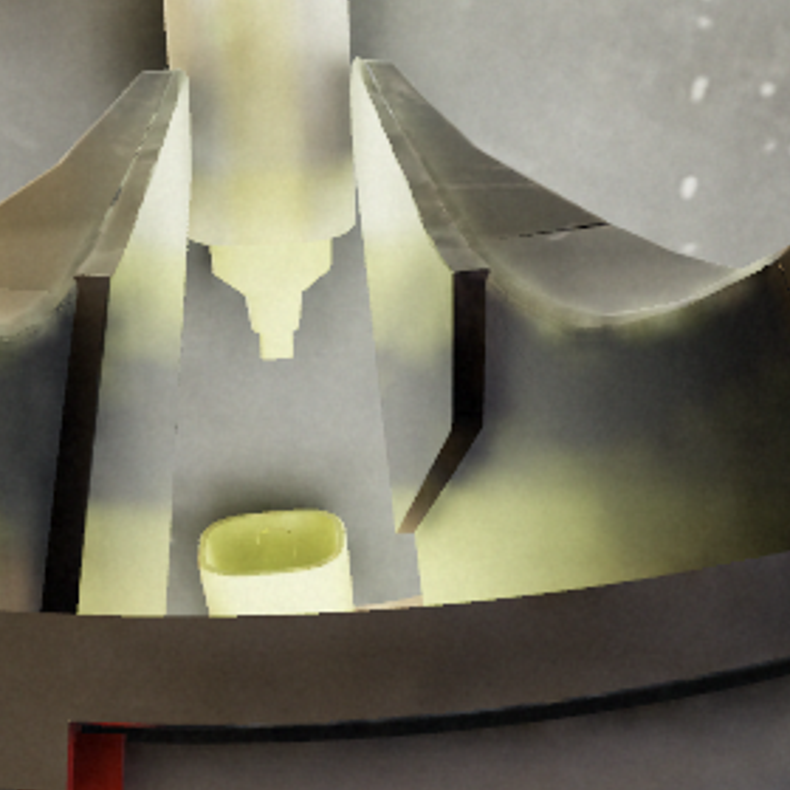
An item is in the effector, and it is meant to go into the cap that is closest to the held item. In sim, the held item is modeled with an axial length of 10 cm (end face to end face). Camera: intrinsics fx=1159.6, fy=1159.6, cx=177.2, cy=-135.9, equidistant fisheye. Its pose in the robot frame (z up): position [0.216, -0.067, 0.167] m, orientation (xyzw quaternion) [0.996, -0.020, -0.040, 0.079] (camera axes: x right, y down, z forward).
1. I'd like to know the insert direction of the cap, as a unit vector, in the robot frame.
[0.11, -0.99, 0.00]

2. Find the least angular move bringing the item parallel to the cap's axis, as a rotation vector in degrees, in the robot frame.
[0, 0, 5]

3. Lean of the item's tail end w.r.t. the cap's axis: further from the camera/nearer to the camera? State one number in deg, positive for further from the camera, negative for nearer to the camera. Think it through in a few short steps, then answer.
Leading end at (277, 356)
50 mm back along its center line: (258, 33)
If it were straight, that would be at (227, 35)
The difference has a component of 1.6 px nearer to the camera
At about 2.27 px/mm, that's 1.6 / 2.27 = 0.7 mm
Its tail end leans asin(0.7 / 50) = 1° that way, so its leading end points further from the camera
Answer: -1

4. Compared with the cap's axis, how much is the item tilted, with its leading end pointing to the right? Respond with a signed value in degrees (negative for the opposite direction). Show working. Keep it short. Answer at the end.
Leading end at (277, 356)
50 mm back along its center line: (258, 33)
If it were straight, that would be at (227, 35)
The difference has a component of 30.0 px to the right
At about 7.69 px/mm, that's 30.0 / 7.69 = 3.9 mm
Its tail end leans asin(3.9 / 50) = 4° that way, so its leading end points to the left
Answer: -4

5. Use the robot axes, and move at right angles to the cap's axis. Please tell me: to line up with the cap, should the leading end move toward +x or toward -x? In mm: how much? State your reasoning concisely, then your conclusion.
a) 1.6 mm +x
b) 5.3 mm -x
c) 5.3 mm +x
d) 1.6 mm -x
Move to the right ≈ -5.3 mm, along [0.99, 0.11, -0.10]
Move further from the camera ≈ 0.3 mm, along [-0.10, -0.01, -1.00]
x: -5.3 × 0.99 + 0.3 × -0.1 = -5.3 mm
Answer: b

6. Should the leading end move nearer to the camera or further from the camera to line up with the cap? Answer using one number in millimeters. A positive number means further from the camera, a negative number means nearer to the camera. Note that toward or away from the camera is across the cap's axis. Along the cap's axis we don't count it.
0.3

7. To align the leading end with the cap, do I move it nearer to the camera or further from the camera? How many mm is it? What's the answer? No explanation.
0.3 mm further

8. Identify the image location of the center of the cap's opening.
(271, 542)

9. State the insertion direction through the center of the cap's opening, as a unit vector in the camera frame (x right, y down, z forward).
[0.16, 0.98, 0.15]

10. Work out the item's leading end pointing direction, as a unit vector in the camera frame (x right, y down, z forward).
[0.08, 0.98, 0.16]

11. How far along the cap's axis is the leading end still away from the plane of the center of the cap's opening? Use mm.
36.9 mm

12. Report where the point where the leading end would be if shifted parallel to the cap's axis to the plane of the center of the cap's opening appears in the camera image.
(304, 538)

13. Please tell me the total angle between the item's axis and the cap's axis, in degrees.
5
